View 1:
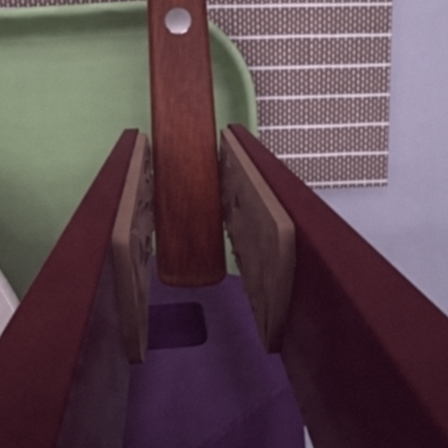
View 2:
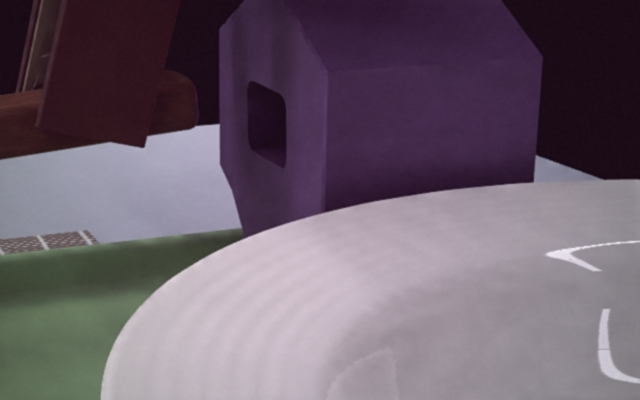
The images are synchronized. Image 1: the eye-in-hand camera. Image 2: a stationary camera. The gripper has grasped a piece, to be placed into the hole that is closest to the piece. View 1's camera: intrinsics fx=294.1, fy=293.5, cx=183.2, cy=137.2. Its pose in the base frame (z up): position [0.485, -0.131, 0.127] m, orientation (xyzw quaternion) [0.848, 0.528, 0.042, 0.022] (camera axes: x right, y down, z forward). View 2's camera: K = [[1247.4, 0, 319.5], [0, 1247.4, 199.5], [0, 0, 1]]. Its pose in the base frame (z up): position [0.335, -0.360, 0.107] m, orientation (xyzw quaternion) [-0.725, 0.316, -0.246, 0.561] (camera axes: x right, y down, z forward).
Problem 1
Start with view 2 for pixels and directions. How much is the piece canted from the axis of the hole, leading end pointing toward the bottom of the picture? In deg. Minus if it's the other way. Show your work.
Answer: Leading end at [192, 96]
30 mm back along its center line: [64, 117]
If it were straight, that would be at [64, 106]
The difference has a component of 10.8 px toward the bottom of the picture
At about 4.52 px/mm, that's 10.8 / 4.52 = 2.4 mm
Its tail end leans asin(2.4 / 30) = 5° that way, so its leading end points toward the top of the picture
=> -5

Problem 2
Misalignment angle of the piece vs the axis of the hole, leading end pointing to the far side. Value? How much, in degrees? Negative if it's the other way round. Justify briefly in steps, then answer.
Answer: If it were straight, the piece would be seen about 70° from end-on
It's seen about 73° from end-on
Its tail end leans 73 - 70 = 3° to the far side, so its leading end points to the near side
=> -3

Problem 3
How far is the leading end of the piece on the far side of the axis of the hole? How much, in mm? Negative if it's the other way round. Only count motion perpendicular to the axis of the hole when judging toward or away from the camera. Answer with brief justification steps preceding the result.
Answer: View 2: leading end at [192, 96], hole at [266, 123]
View 1: leading end at [192, 281], hole at [163, 324]
Let g be the gap along the axis, d the offset away from view 2's camera, and s the offset downward in view 2
s ≈ -7.5 mm
In view 2 it looks 16.4 mm out along the axis: 0.92 g + 0.39 d + 0.01 s = 16.4
In view 1 it looks 7.9 mm across the axis (right is positive): 0.99 d - 0.11 s = 7.9
Solving: g = 14.9 mm, d = 7.1 mm
=> 7.1
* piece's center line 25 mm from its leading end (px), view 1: [186, 180]
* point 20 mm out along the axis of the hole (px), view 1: [157, 253]
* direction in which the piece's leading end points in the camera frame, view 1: [0.05, 1.00, 0.00]
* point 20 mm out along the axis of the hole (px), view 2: [184, 130]
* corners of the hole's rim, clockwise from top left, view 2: [247, 78], [287, 97], [286, 171], [247, 147]
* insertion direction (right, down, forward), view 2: [0.90, -0.11, 0.42]
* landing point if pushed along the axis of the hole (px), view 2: [252, 92]
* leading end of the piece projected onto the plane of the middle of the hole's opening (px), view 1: [196, 337]

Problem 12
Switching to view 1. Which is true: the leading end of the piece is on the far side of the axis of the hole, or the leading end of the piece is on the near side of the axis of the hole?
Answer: near side
